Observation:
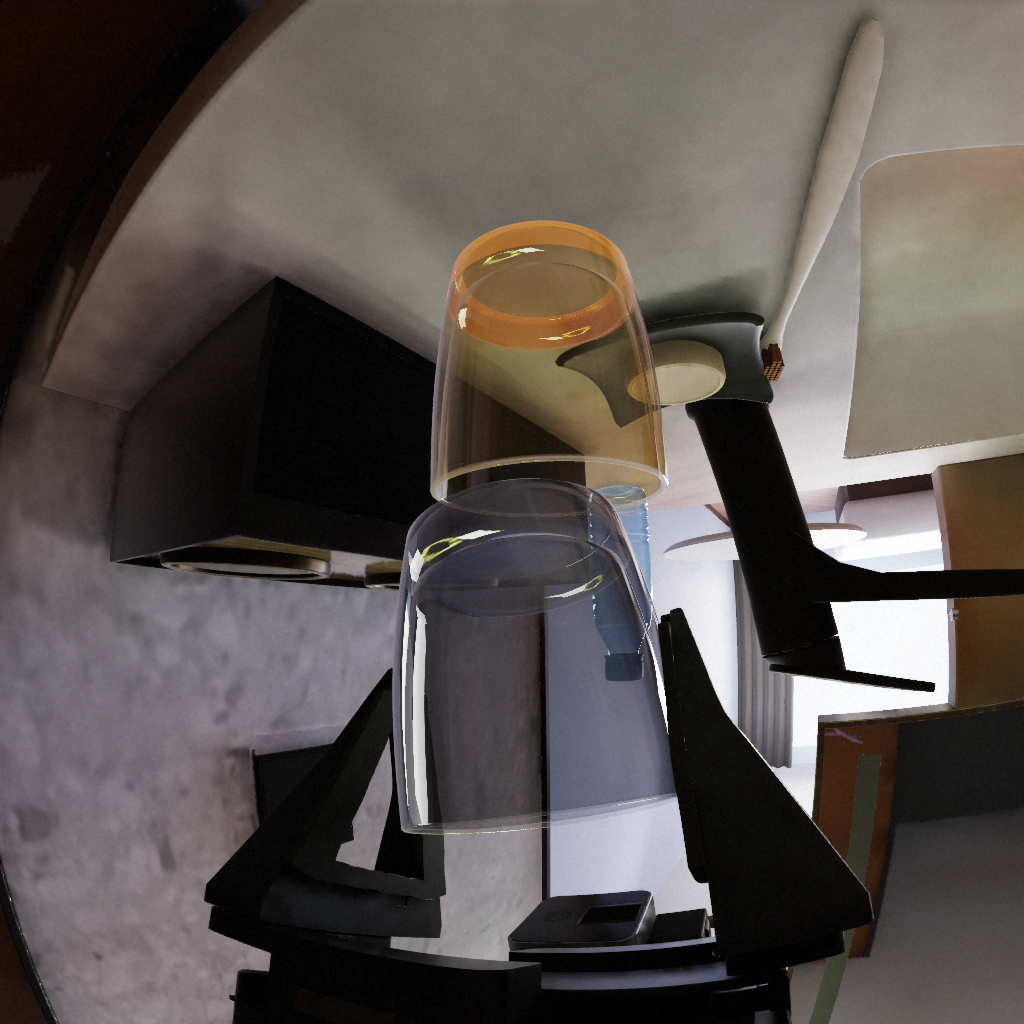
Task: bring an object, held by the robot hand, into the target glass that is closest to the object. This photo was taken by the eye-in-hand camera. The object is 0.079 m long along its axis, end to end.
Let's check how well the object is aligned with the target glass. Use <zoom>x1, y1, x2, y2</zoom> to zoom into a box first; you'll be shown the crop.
<zoom>280, 440, 860, 1020</zoom>
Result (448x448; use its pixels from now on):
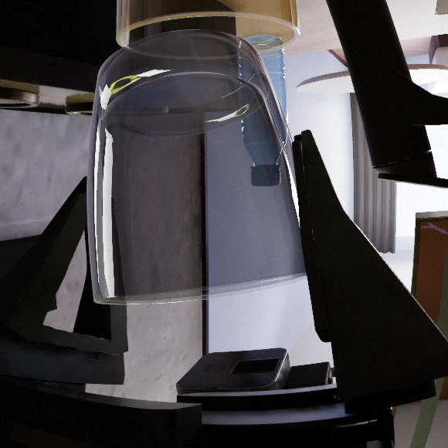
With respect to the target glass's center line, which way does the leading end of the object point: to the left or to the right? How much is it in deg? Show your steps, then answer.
Leading end at [180, 74]
50 mm back along its center line: [197, 206]
If it were straight, that would be at [182, 207]
The difference has a component of 15.5 px to the right
At about 2.87 px/mm, that's 15.5 / 2.87 = 5.4 mm
Its back end leans asin(5.4 / 50) = 6° that way, so its leading end points to the left
So: 6° left
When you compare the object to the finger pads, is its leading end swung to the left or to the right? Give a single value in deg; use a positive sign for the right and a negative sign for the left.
-2
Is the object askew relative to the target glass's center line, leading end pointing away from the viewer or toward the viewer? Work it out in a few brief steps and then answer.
If it were straight, the object would be seen about 81° from end-on
It's seen about 61° from end-on
Its back end leans 81 - 61 = 20° toward the viewer, so its leading end points away from the viewer
So: away
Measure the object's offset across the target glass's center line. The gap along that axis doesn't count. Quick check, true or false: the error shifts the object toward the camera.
True
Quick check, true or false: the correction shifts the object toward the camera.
False
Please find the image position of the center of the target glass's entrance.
[208, 42]
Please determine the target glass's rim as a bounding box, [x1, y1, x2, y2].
[121, 16, 294, 59]
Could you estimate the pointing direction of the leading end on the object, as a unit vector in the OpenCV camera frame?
[-0.11, -0.84, 0.52]
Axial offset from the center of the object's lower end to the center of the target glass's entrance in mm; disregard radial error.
13.1 mm
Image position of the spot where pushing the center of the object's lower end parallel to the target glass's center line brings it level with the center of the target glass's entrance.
[179, 41]
